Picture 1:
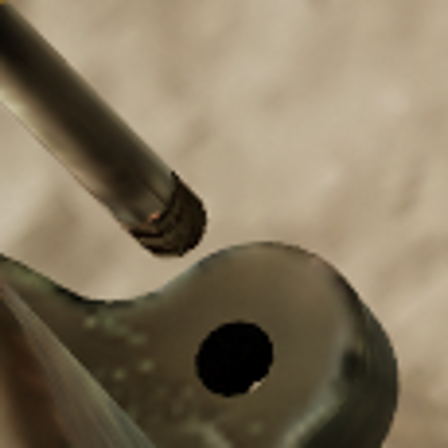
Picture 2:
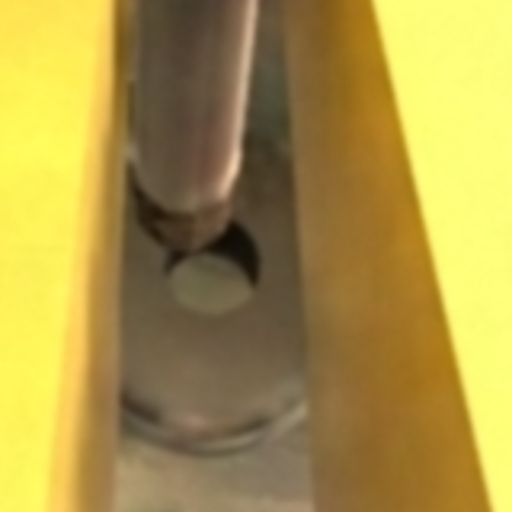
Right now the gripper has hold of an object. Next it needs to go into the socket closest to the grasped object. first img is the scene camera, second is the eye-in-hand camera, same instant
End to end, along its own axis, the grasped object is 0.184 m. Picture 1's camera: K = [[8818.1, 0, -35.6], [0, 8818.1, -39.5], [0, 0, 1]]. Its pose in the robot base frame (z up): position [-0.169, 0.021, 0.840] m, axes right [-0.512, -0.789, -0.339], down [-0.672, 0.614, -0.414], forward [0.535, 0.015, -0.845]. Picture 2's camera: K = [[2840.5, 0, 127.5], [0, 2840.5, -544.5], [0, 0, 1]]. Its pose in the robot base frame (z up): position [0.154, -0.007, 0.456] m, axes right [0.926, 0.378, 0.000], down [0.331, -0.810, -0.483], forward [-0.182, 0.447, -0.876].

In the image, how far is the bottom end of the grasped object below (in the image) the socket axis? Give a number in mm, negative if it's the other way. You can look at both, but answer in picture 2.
2

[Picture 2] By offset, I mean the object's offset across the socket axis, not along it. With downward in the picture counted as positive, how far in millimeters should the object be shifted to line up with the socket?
-2 mm

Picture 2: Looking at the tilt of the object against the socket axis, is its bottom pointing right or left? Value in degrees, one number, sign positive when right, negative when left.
-0.1

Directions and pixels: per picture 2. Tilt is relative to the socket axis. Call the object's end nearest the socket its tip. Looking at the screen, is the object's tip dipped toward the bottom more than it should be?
Yes

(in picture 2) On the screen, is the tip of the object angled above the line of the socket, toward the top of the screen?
No
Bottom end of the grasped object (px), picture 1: [174, 226]
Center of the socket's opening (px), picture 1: [234, 359]
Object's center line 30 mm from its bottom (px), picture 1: [21, 70]
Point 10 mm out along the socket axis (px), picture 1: [191, 306]
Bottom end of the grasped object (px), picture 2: [182, 205]
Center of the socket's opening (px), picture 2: [212, 264]
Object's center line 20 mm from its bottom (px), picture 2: [190, 80]
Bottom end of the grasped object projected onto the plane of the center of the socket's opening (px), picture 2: [176, 299]
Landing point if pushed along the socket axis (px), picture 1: [274, 348]

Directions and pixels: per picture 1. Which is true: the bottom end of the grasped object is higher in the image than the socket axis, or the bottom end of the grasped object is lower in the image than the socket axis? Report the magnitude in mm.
0 mm
